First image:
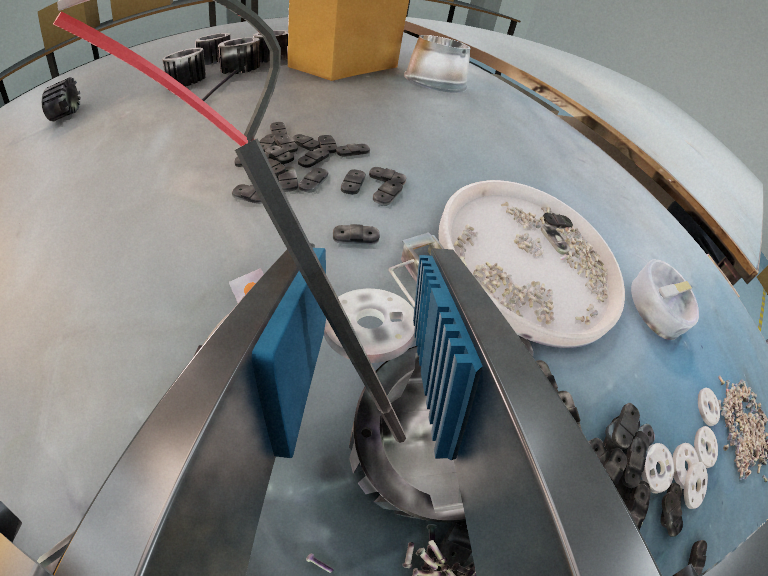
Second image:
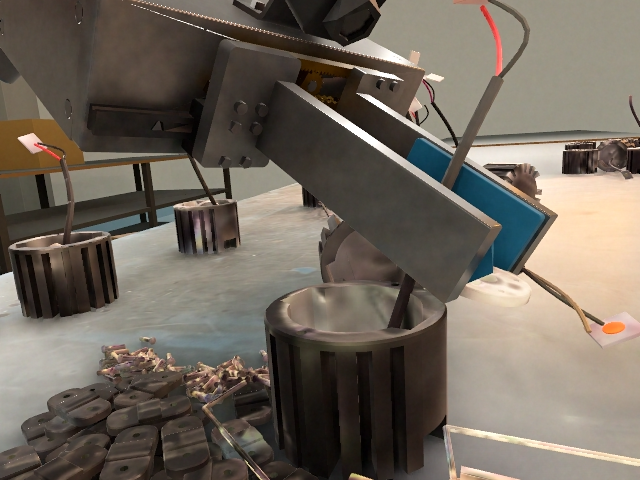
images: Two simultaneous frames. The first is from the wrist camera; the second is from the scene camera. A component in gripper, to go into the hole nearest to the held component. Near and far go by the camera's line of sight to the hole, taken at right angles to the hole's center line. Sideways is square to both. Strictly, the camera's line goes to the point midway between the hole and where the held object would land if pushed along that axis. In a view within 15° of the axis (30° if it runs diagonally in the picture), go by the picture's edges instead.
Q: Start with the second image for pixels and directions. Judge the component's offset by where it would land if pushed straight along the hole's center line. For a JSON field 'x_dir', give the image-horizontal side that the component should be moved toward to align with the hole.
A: left

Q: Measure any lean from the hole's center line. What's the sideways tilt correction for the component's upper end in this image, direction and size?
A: Left, 14°

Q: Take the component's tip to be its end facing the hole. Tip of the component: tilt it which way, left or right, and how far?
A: 14° to the right

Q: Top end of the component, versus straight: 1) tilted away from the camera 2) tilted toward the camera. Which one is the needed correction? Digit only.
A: 1
